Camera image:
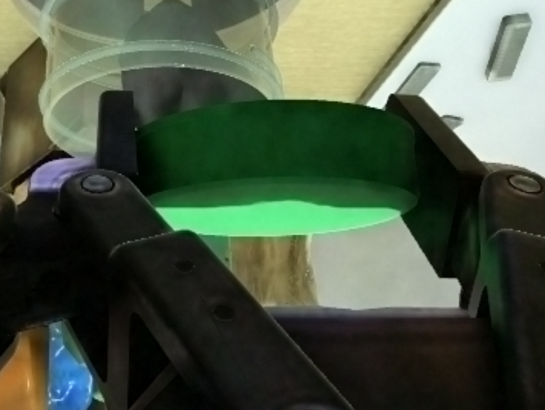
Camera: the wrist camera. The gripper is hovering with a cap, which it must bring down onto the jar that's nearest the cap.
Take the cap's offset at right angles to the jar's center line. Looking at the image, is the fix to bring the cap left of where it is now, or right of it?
The fix is to bring it left.
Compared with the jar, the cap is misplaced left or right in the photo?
Right
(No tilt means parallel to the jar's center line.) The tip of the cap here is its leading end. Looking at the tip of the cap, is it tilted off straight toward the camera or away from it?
Toward
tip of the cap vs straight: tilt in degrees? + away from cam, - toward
-9°
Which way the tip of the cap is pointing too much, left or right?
It points too much to the right.
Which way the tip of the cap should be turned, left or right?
It should be turned to the left.
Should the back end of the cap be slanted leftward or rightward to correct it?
It should be slanted rightward.
